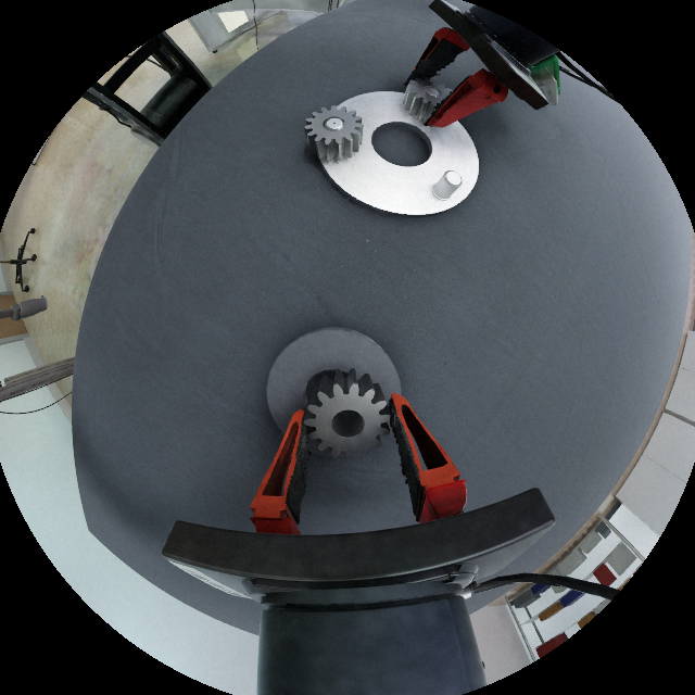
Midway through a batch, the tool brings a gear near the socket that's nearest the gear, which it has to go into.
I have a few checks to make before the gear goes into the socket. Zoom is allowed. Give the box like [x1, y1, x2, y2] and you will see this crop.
[270, 280, 440, 450]
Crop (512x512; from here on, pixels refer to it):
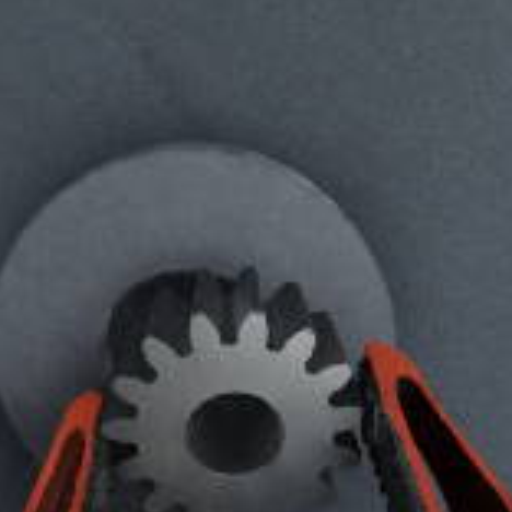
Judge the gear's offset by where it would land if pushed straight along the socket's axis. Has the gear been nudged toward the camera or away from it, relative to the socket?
Toward it
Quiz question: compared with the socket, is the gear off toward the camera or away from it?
Toward it
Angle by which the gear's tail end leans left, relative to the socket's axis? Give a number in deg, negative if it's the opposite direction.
-1
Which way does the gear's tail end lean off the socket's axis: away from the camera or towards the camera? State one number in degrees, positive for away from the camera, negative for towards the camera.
1
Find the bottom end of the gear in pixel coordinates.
(232, 372)
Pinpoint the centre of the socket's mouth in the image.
(189, 359)
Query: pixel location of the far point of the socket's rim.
(182, 441)
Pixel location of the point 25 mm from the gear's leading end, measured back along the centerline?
(234, 435)
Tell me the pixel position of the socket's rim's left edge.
(96, 350)
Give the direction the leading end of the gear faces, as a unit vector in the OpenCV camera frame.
[-0.02, -0.19, 0.98]
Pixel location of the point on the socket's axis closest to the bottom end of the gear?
(179, 422)
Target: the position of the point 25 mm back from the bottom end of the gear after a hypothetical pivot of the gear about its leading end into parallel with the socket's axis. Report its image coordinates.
(232, 432)
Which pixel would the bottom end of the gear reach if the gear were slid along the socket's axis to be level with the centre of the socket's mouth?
(232, 317)
